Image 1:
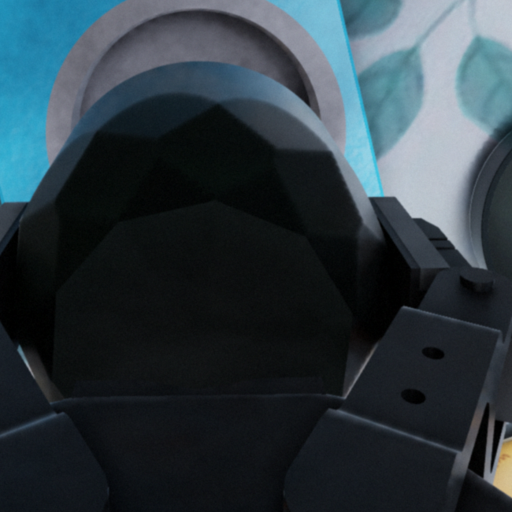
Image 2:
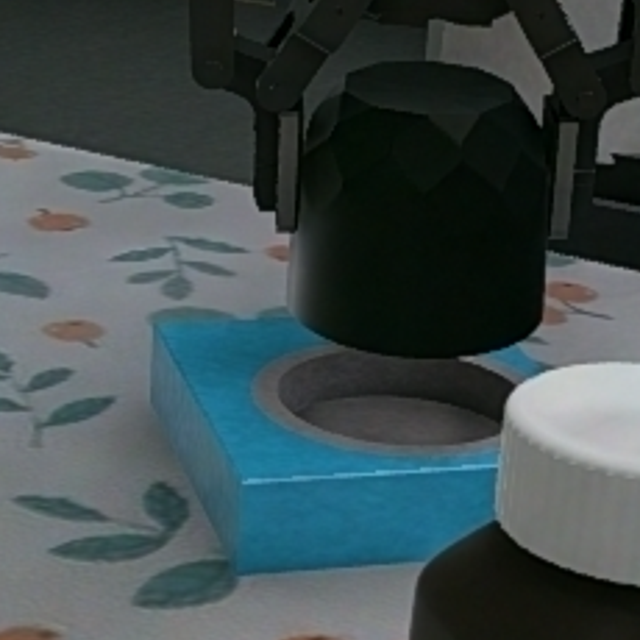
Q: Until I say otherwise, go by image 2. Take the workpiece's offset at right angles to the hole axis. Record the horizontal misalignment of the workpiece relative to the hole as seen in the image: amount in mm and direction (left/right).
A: 1.7 mm right

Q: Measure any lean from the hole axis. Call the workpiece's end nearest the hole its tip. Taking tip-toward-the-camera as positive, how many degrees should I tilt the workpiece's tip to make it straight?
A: 5 degrees

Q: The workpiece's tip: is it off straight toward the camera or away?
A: Away, by 5°.

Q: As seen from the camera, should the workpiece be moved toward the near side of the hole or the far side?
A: far

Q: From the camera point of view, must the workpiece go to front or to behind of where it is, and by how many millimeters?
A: To behind, 13.8 mm
